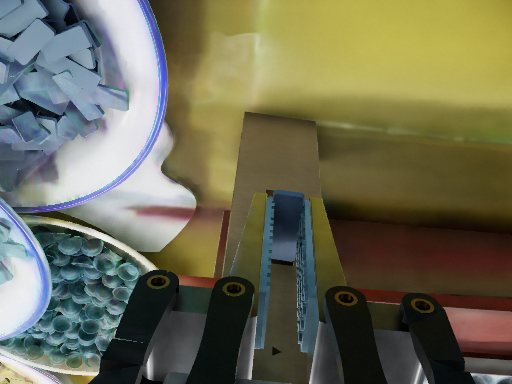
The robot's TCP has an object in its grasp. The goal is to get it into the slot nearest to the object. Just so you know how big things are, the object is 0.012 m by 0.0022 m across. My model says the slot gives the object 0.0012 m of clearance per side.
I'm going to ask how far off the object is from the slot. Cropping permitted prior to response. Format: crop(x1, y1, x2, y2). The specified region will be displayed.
crop(210, 170, 350, 310)
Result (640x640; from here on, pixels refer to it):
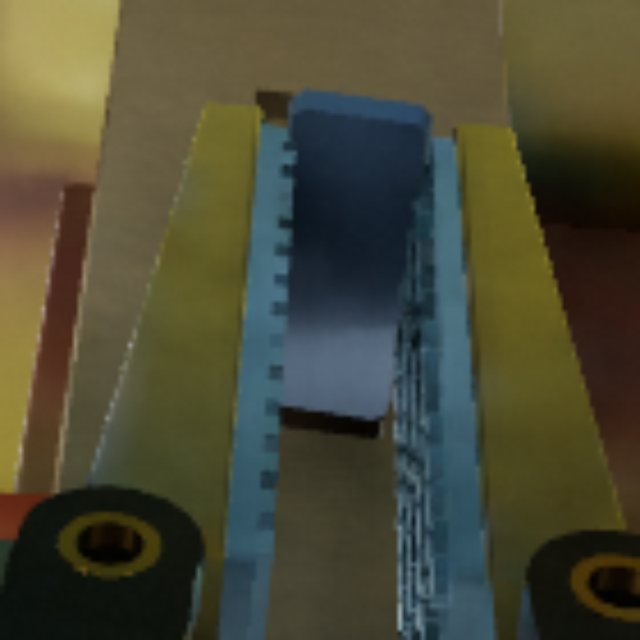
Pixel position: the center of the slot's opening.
(310, 412)
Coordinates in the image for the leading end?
(324, 406)
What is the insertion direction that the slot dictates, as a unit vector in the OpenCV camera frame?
[-0.13, 0.78, 0.62]
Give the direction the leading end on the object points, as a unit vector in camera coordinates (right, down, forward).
[-0.06, 0.80, 0.60]
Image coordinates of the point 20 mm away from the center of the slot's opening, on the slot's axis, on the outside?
(345, 256)
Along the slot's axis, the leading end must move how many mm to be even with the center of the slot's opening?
7.7 mm
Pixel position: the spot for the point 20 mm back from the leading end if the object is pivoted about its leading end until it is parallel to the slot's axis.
(361, 243)
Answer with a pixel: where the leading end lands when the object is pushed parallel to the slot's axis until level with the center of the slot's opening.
(311, 465)
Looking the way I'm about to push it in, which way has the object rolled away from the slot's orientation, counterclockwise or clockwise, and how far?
Clockwise, 6°.
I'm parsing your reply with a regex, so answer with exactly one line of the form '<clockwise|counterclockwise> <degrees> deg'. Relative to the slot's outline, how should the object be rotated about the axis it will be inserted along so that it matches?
counterclockwise 6 deg
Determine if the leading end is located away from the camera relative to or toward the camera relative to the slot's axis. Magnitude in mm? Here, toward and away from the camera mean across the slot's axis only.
toward, 6.7 mm
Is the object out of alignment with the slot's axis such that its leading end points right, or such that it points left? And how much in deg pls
right, 4°
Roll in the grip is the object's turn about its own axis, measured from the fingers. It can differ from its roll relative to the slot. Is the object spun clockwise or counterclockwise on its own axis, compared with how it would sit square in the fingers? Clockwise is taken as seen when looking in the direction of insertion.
clockwise
